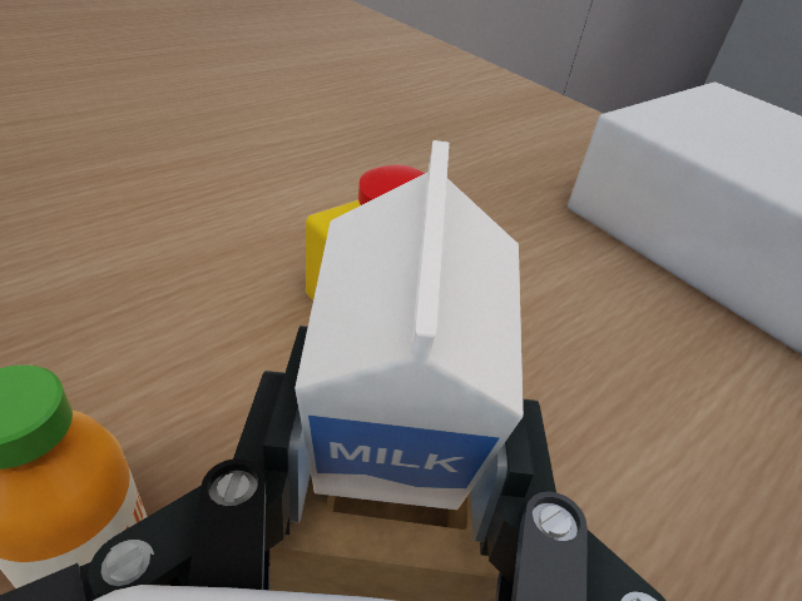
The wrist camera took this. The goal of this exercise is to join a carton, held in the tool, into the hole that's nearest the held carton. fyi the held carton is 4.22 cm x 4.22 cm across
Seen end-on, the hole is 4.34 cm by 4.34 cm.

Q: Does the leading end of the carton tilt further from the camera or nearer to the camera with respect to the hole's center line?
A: further
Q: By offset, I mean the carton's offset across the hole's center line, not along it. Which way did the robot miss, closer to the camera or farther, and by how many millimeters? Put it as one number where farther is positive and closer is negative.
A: -3 mm
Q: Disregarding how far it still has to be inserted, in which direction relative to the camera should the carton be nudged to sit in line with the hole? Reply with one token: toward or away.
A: away
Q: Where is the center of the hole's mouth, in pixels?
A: [402, 458]
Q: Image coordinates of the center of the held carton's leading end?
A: [393, 432]
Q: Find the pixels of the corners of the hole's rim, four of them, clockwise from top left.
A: [347, 398], [466, 414], [467, 530], [325, 510]
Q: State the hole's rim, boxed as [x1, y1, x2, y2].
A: [325, 398, 467, 530]
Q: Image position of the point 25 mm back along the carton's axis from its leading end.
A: [399, 400]
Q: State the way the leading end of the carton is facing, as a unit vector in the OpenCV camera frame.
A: [-0.08, 0.54, 0.84]
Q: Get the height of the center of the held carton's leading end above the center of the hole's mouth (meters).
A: 0.017
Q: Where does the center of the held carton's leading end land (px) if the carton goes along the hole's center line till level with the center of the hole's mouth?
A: [388, 463]
